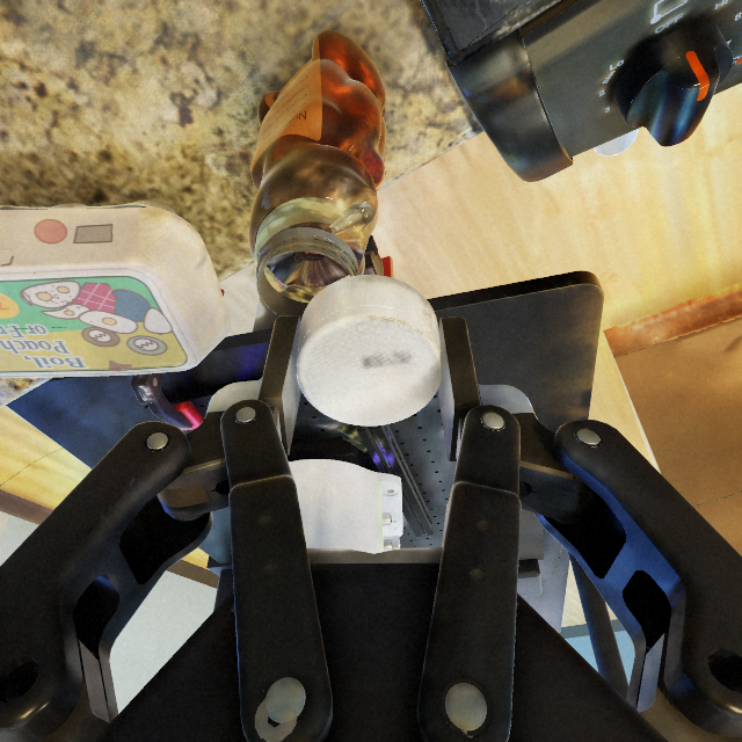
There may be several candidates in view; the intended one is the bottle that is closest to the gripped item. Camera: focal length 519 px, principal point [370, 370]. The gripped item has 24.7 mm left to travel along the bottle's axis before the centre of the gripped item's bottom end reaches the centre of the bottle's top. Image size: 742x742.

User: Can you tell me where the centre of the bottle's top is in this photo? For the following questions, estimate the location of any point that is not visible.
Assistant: [306, 289]

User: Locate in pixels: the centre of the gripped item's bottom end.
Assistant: [369, 334]

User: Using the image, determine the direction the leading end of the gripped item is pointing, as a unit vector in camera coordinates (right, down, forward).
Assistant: [-0.01, -0.64, 0.77]

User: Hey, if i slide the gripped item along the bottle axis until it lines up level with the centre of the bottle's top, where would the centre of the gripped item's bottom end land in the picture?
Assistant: [368, 280]

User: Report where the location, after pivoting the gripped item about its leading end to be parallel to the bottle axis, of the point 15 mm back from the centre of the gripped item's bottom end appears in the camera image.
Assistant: [369, 373]

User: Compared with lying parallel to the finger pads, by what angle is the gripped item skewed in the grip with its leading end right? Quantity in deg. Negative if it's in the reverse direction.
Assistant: 0

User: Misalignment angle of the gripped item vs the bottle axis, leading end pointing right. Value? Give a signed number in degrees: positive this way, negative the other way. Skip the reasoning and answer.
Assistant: +1

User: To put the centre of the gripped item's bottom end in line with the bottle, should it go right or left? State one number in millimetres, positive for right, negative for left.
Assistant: -20.2

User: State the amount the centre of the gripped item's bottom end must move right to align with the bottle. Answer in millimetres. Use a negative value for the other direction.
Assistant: -20.2

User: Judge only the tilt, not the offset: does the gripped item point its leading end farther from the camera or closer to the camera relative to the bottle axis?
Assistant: Farther

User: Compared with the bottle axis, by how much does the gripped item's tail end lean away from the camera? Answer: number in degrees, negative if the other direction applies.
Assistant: -10

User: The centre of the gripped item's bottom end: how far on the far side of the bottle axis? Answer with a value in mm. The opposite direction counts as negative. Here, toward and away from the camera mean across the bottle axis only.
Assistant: -5.9

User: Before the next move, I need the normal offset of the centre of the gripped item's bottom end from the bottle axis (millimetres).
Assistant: 21.0 mm
